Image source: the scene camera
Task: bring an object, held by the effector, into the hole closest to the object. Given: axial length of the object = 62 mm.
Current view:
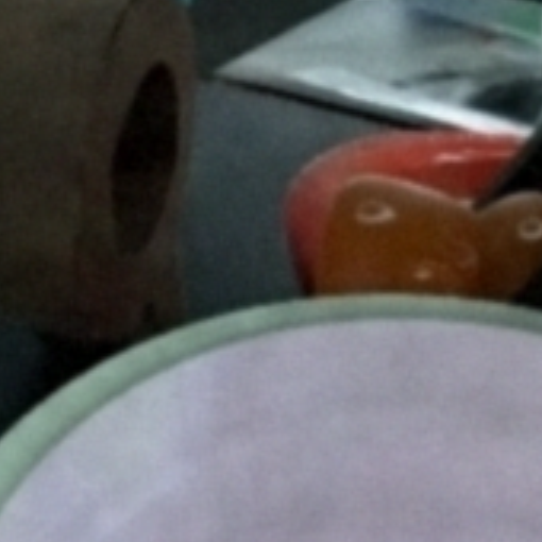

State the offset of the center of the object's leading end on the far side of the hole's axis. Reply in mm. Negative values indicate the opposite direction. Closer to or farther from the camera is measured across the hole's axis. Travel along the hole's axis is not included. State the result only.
-6

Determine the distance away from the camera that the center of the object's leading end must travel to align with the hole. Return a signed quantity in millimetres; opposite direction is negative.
6

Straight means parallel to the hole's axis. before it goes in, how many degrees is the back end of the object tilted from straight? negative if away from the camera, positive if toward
+4.2°

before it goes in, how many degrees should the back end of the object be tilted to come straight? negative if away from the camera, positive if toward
-4.2°

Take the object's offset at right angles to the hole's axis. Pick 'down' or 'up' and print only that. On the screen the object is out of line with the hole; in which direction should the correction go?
up

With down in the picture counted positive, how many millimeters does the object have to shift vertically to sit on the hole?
-16 mm

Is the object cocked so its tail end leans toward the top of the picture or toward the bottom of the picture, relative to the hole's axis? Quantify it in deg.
Up, 6.0°

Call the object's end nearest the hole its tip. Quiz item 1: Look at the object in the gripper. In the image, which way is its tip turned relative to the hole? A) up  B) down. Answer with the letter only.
B
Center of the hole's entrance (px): (148, 161)
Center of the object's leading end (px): (320, 282)
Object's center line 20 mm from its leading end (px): (438, 292)
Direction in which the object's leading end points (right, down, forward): [-0.94, -0.07, 0.33]
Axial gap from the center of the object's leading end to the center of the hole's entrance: 35 mm
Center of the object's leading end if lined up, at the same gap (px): (337, 192)
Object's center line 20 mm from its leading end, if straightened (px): (435, 304)
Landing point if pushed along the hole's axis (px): (125, 246)
